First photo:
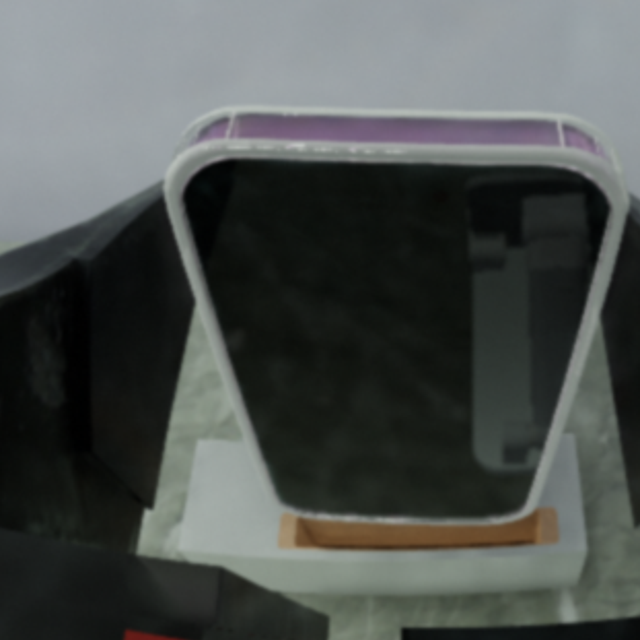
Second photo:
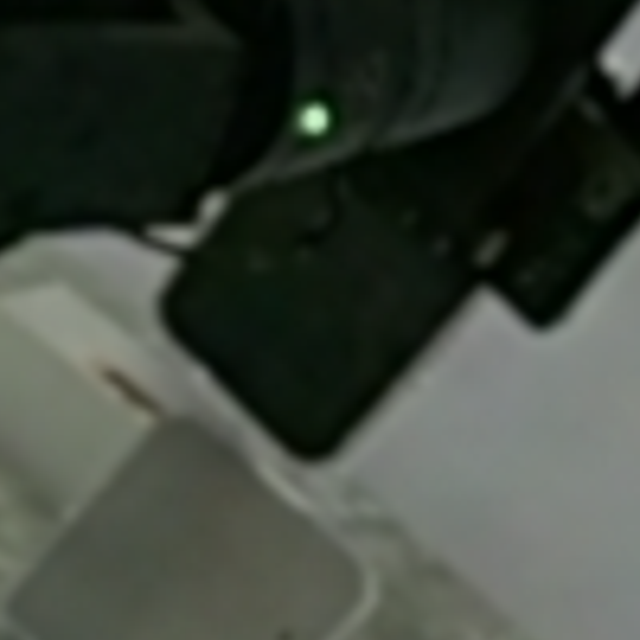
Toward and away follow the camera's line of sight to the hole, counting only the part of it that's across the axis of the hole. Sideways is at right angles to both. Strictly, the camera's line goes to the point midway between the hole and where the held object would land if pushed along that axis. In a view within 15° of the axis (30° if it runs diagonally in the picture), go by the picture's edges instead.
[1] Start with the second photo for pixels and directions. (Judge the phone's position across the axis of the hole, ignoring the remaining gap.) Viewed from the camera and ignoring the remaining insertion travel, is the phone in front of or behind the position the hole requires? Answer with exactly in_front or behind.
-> behind
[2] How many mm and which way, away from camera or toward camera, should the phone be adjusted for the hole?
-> 2.6 mm toward the camera.
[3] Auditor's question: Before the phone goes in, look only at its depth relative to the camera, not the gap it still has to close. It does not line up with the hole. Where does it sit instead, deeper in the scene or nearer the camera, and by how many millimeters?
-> Deeper in the scene, 2.6 mm
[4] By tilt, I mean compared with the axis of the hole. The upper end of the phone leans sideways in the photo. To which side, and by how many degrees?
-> Right, 5°
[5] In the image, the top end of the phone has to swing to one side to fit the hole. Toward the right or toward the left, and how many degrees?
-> Toward the left, 5°
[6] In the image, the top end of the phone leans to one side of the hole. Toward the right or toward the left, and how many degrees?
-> Toward the right, 5°
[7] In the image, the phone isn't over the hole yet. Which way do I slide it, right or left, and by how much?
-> Right, 2.3 mm
